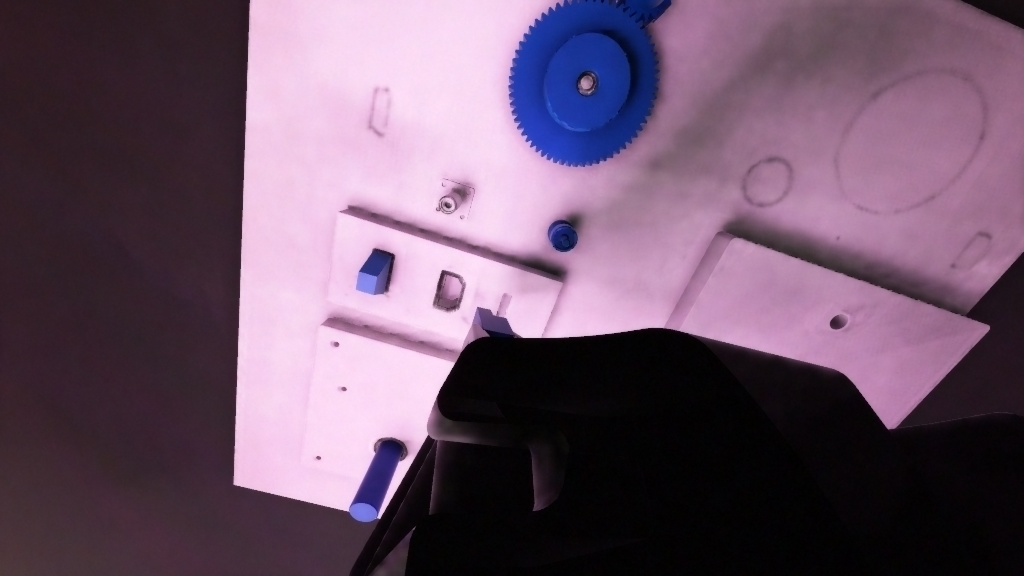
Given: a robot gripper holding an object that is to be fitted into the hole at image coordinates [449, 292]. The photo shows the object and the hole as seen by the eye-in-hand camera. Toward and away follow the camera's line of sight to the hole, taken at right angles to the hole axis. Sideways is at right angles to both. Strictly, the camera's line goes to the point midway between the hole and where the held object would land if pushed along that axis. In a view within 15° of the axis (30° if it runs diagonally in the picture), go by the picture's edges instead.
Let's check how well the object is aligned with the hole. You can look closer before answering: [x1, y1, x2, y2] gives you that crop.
[420, 220, 600, 400]
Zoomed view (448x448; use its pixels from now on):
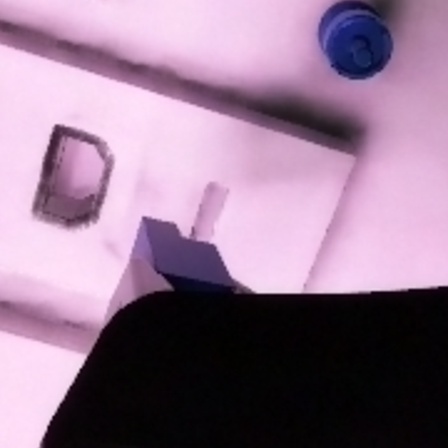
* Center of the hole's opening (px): x=74, y=181
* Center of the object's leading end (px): x=153, y=267
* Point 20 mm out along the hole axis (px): x=54, y=221
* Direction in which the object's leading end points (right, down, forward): [-0.21, -0.31, 0.93]
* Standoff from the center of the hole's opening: 35.4 mm
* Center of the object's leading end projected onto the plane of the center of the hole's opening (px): x=170, y=187

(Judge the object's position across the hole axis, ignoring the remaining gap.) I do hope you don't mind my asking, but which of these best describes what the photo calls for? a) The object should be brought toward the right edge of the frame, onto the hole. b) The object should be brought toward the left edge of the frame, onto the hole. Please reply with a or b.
b

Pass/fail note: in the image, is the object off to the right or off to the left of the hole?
Off to the right
